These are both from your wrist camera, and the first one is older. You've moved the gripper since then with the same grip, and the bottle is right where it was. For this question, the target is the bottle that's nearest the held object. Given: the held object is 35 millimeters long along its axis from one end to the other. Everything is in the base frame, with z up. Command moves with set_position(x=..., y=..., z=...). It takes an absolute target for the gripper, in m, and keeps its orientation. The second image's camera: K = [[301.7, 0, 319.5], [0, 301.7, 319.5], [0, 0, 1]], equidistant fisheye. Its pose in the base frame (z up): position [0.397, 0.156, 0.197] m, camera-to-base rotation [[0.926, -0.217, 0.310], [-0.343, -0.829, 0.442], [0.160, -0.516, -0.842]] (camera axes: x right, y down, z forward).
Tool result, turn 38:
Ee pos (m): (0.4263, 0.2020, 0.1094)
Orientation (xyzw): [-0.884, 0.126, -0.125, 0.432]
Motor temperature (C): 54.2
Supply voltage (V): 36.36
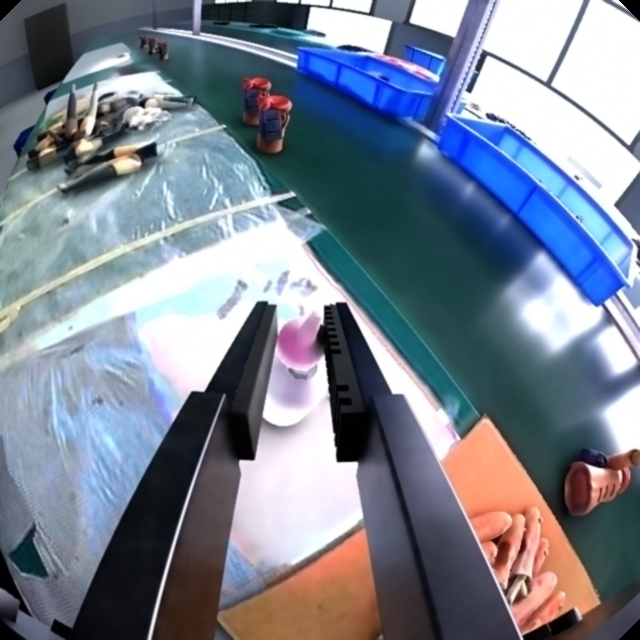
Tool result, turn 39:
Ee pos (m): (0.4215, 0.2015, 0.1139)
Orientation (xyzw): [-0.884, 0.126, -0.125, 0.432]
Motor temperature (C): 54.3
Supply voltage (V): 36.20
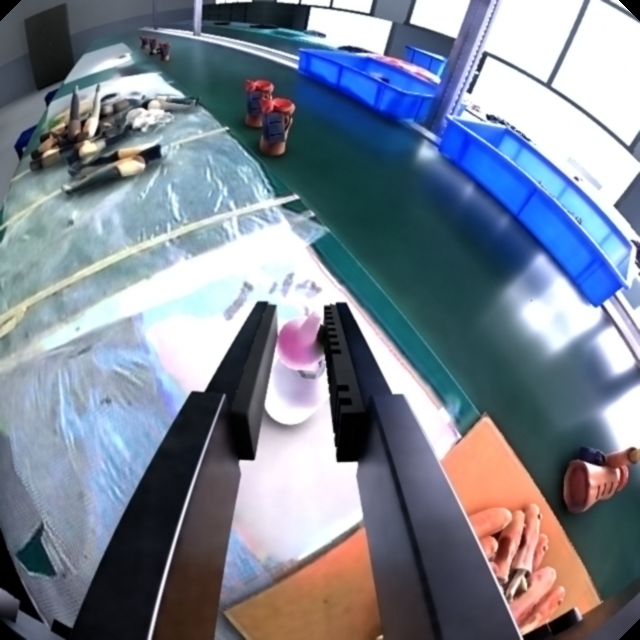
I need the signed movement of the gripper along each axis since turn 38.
(-0.0048, -0.0005, 0.0045)
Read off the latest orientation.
[-0.884, 0.126, -0.125, 0.432]
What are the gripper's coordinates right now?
(0.4215, 0.2015, 0.1139)
